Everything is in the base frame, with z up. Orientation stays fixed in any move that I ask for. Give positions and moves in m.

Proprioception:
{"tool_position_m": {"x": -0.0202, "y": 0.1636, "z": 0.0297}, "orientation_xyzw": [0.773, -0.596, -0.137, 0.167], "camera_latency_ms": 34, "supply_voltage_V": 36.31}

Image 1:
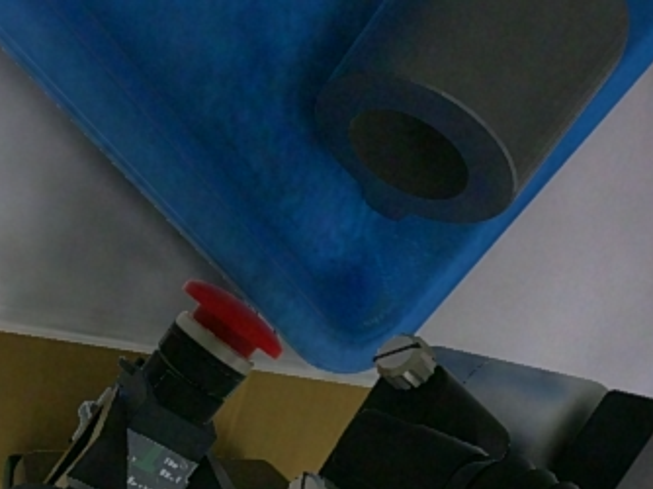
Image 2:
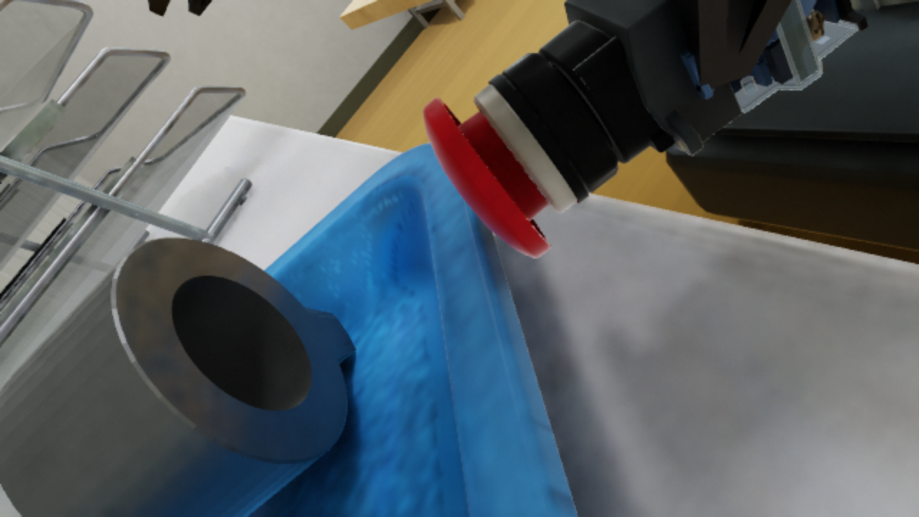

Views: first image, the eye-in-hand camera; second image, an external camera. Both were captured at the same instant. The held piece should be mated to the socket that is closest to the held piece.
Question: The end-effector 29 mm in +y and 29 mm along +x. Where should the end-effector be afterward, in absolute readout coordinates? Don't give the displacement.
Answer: {"x": 0.0088, "y": 0.1926, "z": 0.0297}
